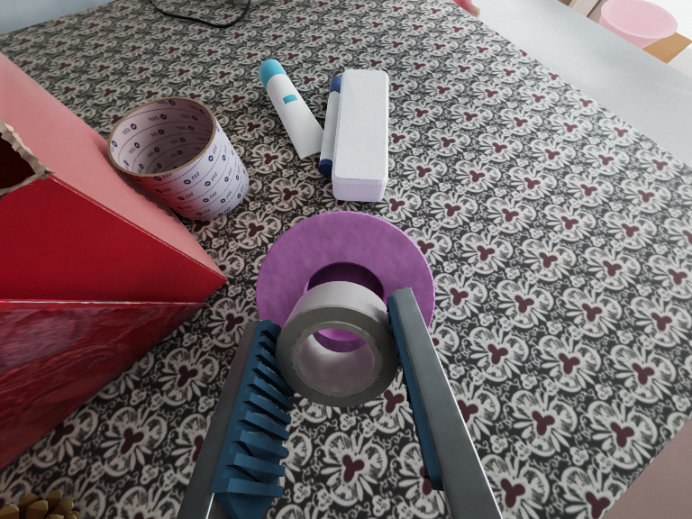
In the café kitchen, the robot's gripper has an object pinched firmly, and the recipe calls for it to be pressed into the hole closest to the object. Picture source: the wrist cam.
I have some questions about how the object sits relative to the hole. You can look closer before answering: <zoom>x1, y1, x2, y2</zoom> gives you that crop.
<zoom>250, 210, 430, 390</zoom>
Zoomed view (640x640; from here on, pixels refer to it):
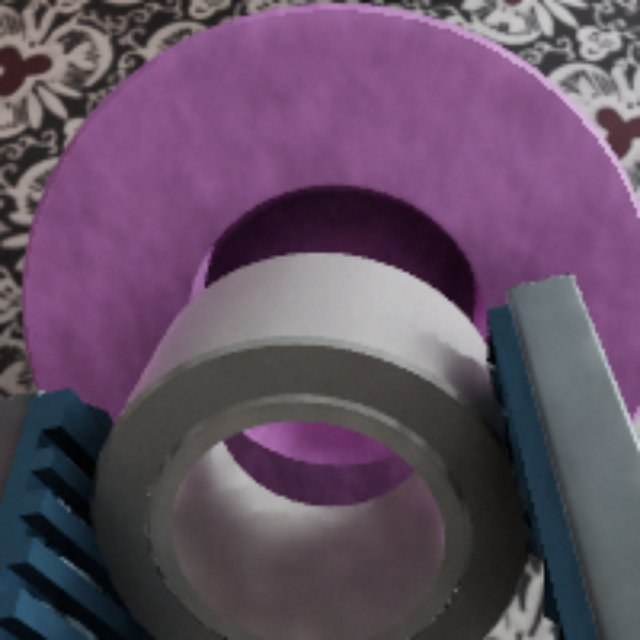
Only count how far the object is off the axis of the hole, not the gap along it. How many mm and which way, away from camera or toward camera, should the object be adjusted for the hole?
2 mm toward the camera.
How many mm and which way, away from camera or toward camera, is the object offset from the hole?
2 mm away from the camera.
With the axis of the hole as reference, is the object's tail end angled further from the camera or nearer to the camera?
Further
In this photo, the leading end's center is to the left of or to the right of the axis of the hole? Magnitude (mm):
0 mm
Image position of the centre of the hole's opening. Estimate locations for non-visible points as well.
(335, 330)
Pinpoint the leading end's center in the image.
(324, 415)
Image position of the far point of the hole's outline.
(320, 464)
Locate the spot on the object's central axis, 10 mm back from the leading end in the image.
(316, 474)
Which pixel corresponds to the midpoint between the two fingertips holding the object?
(302, 416)
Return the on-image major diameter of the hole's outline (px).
299
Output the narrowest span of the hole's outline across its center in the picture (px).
278
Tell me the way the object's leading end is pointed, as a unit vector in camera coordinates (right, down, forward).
[0.06, -0.30, 0.95]
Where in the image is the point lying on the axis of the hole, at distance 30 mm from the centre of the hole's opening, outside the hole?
(322, 453)
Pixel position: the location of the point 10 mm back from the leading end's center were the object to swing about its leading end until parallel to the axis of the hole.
(318, 466)
